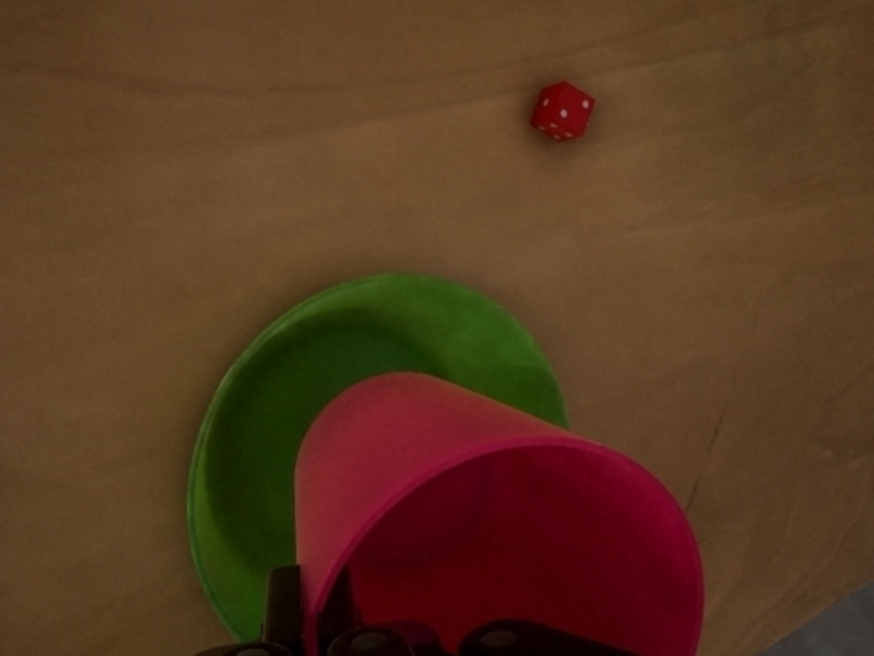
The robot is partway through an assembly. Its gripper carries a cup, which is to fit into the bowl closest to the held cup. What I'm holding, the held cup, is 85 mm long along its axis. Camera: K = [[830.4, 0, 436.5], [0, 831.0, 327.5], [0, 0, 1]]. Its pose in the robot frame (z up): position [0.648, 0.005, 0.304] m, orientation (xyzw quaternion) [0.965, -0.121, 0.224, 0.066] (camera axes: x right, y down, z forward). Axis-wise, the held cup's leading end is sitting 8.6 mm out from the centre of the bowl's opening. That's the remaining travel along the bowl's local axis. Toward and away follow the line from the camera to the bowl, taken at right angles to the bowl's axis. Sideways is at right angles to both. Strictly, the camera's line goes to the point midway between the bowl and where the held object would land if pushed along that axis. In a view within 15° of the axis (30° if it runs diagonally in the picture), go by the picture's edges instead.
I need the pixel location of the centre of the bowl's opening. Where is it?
(400, 483)

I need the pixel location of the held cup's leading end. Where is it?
(397, 471)

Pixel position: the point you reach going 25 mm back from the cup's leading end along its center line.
(423, 507)

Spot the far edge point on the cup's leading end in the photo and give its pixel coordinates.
(475, 517)

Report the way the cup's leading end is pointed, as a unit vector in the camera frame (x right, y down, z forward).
[-0.30, -0.19, 0.93]

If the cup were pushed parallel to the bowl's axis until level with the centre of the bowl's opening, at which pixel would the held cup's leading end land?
(385, 464)

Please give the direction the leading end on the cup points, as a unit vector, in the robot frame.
[0.18, 0.08, -0.98]

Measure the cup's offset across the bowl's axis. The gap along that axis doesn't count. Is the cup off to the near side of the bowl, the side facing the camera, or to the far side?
near

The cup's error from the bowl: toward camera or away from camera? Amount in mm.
Toward camera, 7.4 mm.

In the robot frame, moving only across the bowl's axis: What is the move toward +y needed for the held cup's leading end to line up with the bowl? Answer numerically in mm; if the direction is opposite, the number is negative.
-7.0

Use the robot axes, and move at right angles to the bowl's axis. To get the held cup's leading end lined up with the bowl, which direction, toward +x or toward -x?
+x

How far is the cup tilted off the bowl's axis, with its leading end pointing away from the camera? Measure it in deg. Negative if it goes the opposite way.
3.9

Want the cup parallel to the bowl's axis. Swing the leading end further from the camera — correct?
No

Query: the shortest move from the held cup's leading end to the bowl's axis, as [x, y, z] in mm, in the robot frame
[3.4, -7.0, 0.0]

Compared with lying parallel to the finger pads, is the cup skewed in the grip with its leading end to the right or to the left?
Left

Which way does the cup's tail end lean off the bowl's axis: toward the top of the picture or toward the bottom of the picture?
Down

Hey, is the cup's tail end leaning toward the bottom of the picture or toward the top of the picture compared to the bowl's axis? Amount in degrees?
10.5° down

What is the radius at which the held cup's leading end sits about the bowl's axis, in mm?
7.8
